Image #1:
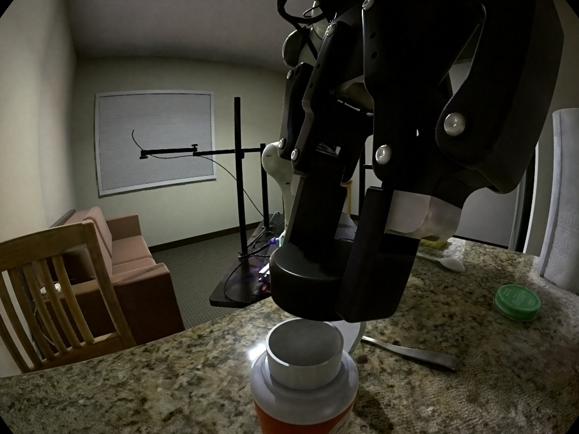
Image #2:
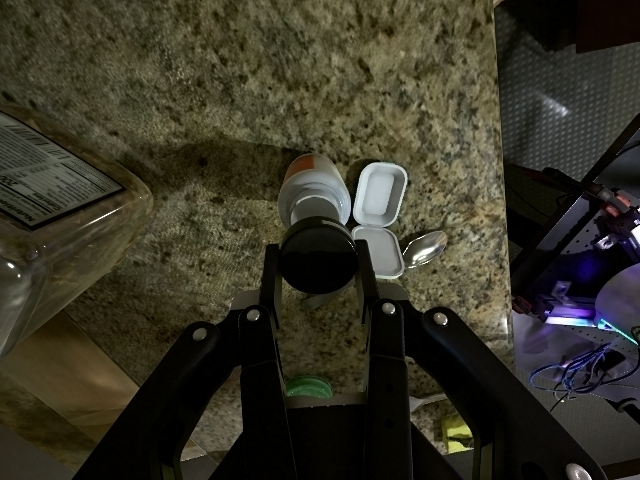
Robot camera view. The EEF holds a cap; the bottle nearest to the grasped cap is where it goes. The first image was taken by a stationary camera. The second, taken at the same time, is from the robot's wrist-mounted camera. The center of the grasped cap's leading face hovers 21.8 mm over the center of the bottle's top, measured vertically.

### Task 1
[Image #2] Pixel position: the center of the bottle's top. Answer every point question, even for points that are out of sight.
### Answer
(315, 220)

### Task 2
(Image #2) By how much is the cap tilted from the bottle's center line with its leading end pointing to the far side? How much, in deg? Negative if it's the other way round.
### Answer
-1.6

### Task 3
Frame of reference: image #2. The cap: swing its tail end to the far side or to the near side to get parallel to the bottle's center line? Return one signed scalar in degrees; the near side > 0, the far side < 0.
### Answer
+1.6

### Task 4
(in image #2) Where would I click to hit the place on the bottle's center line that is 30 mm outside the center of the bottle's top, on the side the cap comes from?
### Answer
(316, 242)

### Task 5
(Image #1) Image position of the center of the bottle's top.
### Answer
(304, 340)

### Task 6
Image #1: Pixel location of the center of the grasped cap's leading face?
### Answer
(323, 290)

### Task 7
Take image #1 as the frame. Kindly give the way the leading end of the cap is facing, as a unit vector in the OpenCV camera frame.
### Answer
[0.01, 0.97, 0.23]

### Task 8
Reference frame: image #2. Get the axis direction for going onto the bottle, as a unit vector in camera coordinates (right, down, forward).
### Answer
[-0.04, -0.43, 0.90]

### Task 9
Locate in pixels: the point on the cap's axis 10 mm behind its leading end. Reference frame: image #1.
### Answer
(325, 266)

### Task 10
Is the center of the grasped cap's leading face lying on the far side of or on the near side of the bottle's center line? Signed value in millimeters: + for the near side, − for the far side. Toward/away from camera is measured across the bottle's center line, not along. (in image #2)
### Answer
-8.4

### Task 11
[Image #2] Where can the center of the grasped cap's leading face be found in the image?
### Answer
(317, 249)

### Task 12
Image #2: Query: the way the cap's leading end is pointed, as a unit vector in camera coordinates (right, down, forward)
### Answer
[-0.04, -0.46, 0.89]

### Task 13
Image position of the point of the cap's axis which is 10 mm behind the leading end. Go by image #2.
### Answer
(318, 259)

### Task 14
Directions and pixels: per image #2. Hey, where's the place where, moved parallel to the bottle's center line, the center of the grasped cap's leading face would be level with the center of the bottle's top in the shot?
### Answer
(316, 233)

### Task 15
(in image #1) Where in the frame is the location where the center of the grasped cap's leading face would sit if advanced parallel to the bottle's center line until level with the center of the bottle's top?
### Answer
(322, 333)
